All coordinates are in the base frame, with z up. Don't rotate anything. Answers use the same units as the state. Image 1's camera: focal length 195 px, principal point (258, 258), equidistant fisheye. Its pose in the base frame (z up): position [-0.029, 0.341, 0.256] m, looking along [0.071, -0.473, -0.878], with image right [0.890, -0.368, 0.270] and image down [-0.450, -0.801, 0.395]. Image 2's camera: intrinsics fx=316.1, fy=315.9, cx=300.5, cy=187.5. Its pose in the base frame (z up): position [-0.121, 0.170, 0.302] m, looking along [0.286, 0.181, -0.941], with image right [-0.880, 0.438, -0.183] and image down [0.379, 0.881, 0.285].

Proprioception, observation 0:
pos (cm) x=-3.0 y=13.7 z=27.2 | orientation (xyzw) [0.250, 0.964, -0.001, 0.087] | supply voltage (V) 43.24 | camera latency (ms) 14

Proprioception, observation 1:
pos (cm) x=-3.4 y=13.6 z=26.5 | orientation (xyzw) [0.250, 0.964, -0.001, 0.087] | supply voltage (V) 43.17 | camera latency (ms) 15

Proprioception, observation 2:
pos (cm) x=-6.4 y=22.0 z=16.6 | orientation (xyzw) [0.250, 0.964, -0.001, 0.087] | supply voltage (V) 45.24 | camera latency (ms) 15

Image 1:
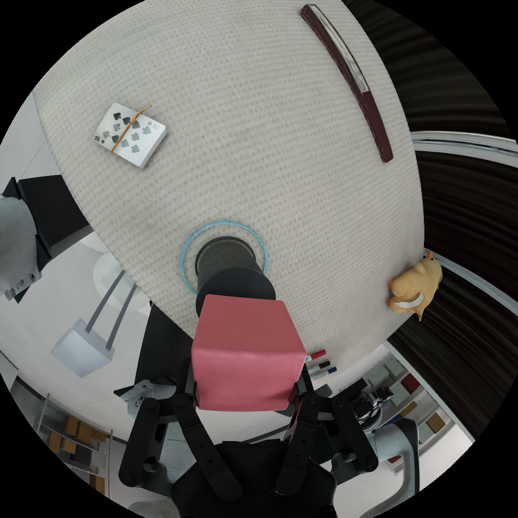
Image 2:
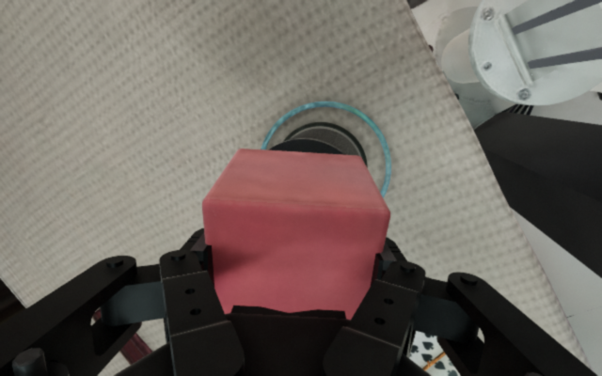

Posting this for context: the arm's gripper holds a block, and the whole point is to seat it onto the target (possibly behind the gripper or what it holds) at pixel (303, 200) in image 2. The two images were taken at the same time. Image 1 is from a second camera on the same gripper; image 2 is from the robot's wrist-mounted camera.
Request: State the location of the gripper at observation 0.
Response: x=-3.0 y=13.7 z=27.2
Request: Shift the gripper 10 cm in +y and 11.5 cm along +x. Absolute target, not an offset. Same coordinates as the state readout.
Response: x=5.1 y=32.0 z=16.6
